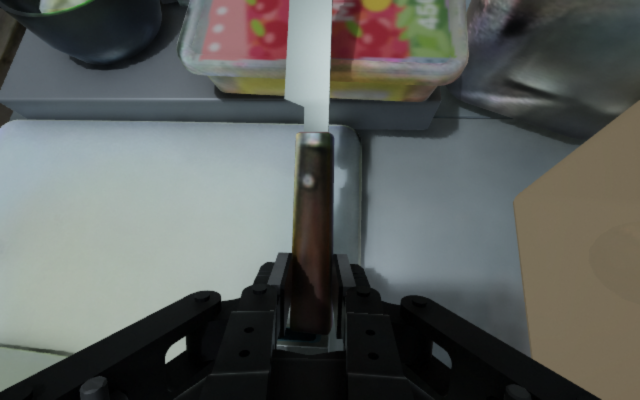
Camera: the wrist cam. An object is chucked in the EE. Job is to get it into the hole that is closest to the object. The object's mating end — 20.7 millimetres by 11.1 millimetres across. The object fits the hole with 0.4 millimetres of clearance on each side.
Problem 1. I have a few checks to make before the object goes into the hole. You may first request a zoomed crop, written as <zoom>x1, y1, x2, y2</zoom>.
<zoom>200, 180, 400, 380</zoom>
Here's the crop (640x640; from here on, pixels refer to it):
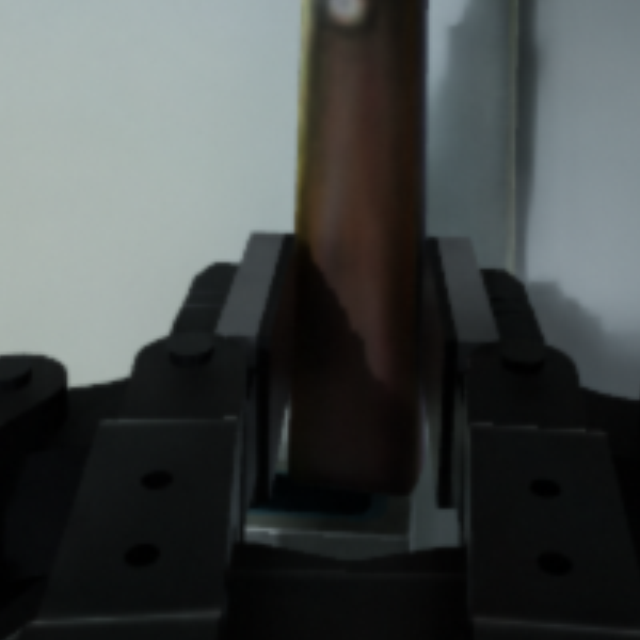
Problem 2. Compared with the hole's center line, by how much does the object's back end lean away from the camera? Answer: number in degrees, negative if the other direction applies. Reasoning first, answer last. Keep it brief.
If it were straight, the object would be seen about 64° from end-on
It's seen about 63° from end-on
Its back end leans 64 - 63 = 1° closer to the camera, so its leading end points farther from the camera
Final answer: -1
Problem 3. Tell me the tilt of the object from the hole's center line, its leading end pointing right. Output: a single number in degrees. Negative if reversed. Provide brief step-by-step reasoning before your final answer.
Leading end at [355, 480]
50 mm back along its center line: [362, 165]
If it were straight, that would be at [362, 164]
The difference has a component of 0.5 px right
At about 6.53 px/mm, that's 0.5 / 6.53 = 0.1 mm
Its back end leans asin(0.1 / 50) = 0° that way
Final answer: 0
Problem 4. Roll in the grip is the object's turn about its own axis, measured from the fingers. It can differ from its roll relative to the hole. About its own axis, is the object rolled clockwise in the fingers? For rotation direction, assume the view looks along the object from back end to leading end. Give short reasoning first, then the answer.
Across its leading end, its midline runs from [294, 472] to [418, 488]
Square in the fingers, that would run from [292, 479] to [419, 481]
So it's rolled about 13° clockwise
Final answer: Yes
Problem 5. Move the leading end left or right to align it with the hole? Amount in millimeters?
8.0 mm left
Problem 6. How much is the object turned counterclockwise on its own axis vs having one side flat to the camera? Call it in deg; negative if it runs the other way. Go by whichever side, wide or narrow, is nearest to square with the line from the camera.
-13
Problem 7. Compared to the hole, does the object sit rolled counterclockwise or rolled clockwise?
Clockwise
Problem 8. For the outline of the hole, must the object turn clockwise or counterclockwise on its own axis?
Counterclockwise
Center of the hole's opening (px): [304, 493]
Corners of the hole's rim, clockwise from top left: [244, 472], [375, 479], [369, 516], [228, 508]
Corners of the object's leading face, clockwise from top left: [304, 457], [423, 472], [412, 504], [285, 487]
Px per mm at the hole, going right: 6.4
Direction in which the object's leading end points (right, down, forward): [-0.02, 1.00, 0.09]
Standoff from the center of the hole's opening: 2.1 mm
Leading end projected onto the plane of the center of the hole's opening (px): [355, 493]
